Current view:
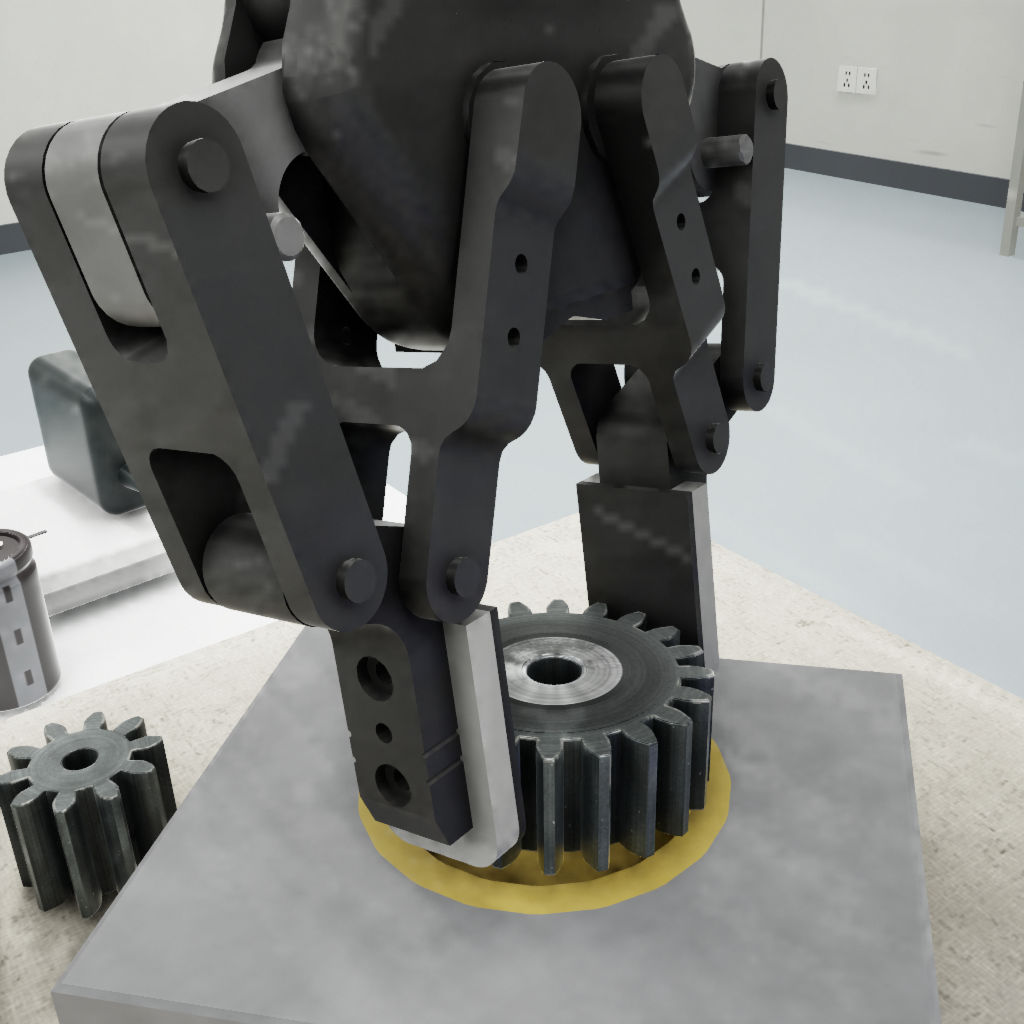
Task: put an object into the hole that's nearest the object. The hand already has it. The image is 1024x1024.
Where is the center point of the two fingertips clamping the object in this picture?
(564, 730)
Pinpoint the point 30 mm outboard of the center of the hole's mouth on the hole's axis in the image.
(538, 626)
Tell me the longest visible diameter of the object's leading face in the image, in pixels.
305 px
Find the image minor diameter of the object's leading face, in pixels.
178 px
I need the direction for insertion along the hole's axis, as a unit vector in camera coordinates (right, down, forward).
[0.04, 0.90, 0.44]
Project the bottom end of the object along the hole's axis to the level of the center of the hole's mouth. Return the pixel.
(555, 792)
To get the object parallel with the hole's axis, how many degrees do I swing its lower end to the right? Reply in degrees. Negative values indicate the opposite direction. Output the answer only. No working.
1
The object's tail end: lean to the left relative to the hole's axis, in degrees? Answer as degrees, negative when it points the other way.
-1
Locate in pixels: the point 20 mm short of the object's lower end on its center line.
(554, 670)
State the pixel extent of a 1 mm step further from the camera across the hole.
3.8
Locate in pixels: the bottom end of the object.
(554, 776)
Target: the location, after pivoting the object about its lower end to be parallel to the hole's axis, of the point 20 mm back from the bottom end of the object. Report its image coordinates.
(552, 674)
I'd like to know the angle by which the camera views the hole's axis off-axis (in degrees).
52°
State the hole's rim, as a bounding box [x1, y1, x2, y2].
[393, 691, 695, 885]
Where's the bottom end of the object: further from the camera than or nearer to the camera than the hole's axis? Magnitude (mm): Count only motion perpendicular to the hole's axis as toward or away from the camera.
nearer, 3.8 mm
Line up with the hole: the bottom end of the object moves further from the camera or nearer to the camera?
further
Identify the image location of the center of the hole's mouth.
(543, 777)
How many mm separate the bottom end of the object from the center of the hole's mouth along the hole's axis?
3.3 mm
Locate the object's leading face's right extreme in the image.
(707, 774)
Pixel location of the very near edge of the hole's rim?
(545, 885)
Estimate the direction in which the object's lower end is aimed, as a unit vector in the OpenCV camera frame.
[0.02, 0.92, 0.38]
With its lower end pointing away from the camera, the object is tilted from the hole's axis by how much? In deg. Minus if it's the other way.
-4
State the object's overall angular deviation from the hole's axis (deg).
4°
